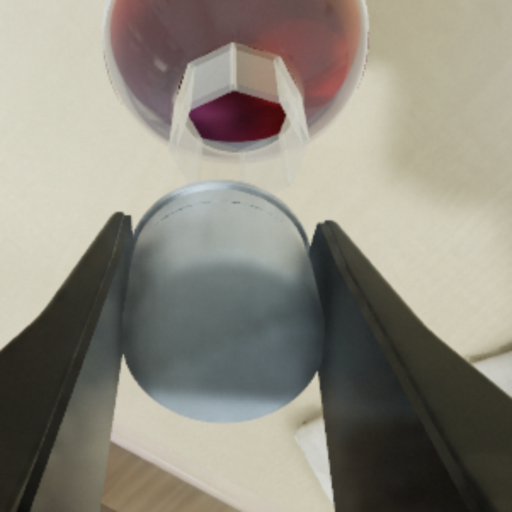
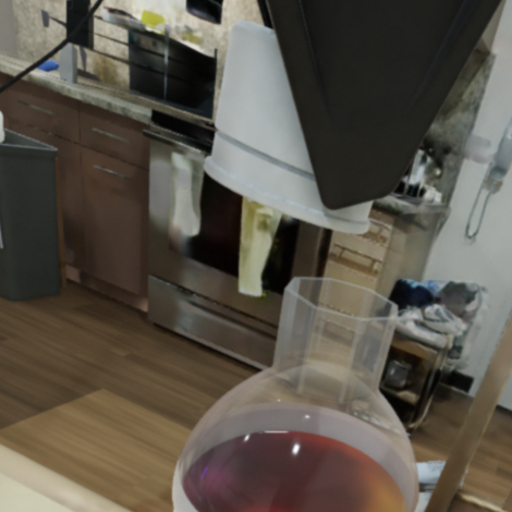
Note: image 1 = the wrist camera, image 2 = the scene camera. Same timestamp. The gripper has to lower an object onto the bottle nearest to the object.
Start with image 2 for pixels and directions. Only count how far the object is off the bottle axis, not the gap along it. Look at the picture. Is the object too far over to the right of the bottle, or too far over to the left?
left
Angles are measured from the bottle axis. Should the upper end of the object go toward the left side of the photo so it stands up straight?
Yes
